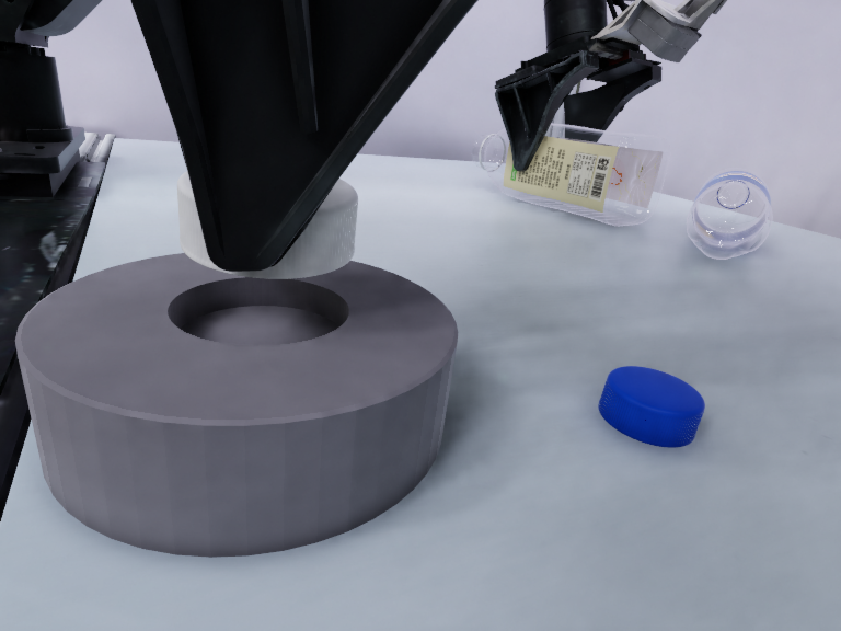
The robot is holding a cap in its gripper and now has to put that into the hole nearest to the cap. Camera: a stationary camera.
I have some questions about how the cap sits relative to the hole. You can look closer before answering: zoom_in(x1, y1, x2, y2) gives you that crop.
zoom_in(30, 90, 430, 490)
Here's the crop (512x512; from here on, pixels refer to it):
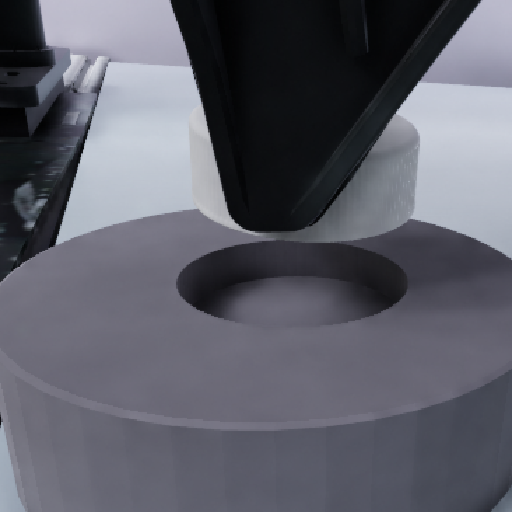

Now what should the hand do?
Swing the cap's back end 5.5° to the far side, pivoting on its bottom. Move the cap 2 mm left. Then guide it straight in.
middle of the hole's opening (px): [298, 277]
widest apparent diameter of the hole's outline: 231 px
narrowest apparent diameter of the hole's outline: 88 px
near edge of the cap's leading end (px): [309, 242]
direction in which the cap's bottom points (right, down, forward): [-0.15, 0.87, 0.47]
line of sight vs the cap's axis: 68.2°
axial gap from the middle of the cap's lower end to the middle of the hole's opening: 18 mm
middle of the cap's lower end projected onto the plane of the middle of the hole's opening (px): [308, 278]
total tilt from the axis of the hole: 5.6°
